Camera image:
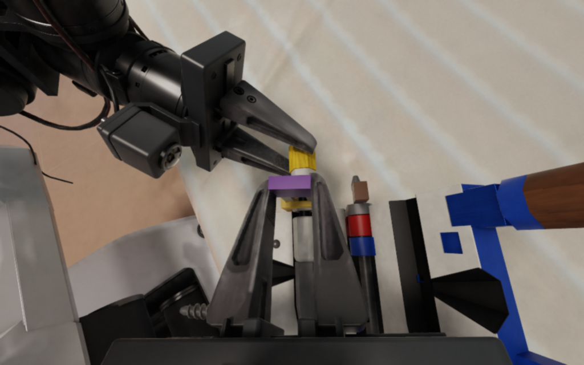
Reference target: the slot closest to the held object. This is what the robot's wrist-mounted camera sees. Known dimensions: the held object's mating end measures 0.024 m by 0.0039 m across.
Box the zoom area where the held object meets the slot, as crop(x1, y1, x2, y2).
crop(260, 140, 360, 240)
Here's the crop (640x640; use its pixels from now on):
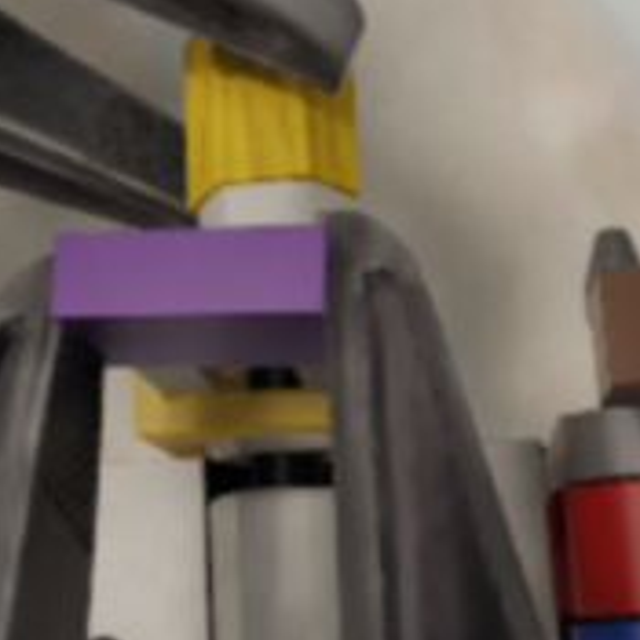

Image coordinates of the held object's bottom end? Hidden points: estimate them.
(270, 383)

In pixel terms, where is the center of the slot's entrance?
(266, 368)

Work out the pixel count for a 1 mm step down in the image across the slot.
8.4

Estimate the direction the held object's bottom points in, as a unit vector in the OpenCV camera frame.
[0.21, 0.30, 0.93]

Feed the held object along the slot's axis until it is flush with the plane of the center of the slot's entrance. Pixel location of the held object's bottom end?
(274, 388)

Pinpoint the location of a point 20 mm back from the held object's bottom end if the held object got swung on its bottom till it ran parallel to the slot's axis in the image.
(240, 350)

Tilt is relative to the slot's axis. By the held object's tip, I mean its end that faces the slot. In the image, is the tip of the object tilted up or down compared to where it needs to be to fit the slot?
down

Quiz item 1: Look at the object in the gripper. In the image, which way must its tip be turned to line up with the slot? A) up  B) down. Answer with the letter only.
A

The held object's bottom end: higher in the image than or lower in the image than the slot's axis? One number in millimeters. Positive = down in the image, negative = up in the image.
2

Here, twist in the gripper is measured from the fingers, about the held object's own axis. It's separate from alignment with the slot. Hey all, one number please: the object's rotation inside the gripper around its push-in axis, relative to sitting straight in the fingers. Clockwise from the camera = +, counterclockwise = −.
6.0°

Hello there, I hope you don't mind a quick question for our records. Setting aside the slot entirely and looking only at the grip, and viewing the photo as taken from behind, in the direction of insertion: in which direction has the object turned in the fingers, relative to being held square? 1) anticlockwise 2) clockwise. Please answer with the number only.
2

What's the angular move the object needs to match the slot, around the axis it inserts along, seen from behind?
3.4 degrees counterclockwise

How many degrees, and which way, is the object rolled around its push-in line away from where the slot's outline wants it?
3.4° clockwise.

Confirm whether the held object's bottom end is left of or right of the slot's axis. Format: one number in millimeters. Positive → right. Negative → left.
1

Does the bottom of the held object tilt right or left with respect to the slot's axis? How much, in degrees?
1.0° right

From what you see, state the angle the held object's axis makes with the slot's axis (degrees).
3.7
